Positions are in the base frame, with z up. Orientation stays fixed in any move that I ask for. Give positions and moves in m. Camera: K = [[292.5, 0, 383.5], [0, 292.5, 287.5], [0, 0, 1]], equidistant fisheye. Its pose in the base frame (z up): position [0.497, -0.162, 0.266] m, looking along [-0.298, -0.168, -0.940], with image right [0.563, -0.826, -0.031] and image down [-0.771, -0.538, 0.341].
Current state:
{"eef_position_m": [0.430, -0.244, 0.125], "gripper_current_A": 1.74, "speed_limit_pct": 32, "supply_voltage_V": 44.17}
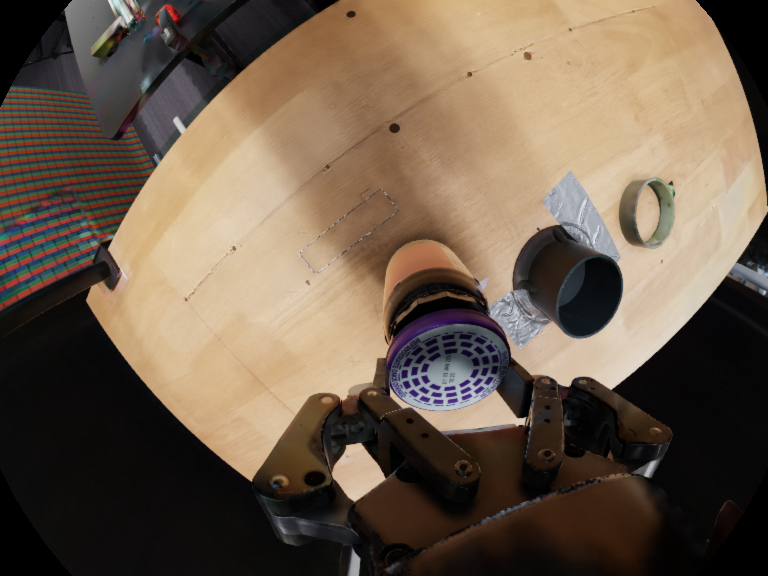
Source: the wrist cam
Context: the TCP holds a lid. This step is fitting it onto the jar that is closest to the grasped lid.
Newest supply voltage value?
44.17 V
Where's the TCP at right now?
[0.430, -0.244, 0.125]
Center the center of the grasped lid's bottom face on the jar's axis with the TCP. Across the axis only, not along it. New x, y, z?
[0.433, -0.241, 0.125]
